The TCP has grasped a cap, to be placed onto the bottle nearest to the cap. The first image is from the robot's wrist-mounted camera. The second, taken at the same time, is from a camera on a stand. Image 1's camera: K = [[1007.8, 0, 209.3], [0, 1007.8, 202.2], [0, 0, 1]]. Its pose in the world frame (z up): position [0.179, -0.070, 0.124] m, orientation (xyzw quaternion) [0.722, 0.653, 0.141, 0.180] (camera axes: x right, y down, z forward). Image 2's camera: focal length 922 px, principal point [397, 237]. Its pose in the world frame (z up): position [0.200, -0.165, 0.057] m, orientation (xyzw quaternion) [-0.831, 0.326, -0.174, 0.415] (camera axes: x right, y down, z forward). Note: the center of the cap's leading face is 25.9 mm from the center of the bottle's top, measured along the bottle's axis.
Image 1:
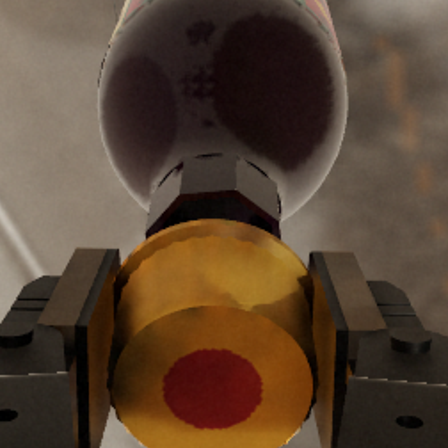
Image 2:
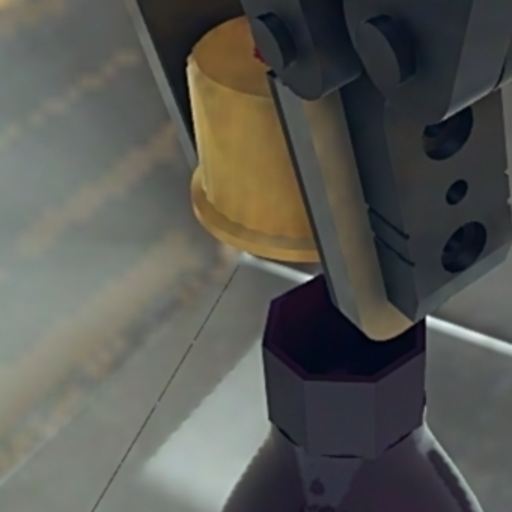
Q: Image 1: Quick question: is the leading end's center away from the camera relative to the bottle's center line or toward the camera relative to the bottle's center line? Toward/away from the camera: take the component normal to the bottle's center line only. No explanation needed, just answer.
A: toward

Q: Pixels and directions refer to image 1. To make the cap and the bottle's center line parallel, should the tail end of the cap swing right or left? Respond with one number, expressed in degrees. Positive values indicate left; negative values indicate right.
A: 1

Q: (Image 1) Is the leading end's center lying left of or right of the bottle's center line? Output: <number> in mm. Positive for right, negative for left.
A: 0.2
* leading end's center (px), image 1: [213, 311]
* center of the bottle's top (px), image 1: [215, 251]
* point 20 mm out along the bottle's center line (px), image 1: [211, 310]
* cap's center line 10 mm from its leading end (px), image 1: [212, 348]
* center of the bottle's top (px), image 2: [345, 324]
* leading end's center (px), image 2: [318, 188]
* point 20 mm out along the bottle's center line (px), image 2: [343, 216]
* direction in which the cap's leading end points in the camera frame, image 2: [-0.01, 0.82, 0.57]
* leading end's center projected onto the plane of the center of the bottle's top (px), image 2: [323, 332]
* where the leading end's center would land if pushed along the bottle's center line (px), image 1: [217, 233]

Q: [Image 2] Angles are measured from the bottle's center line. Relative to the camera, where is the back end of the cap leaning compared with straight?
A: Away from the camera
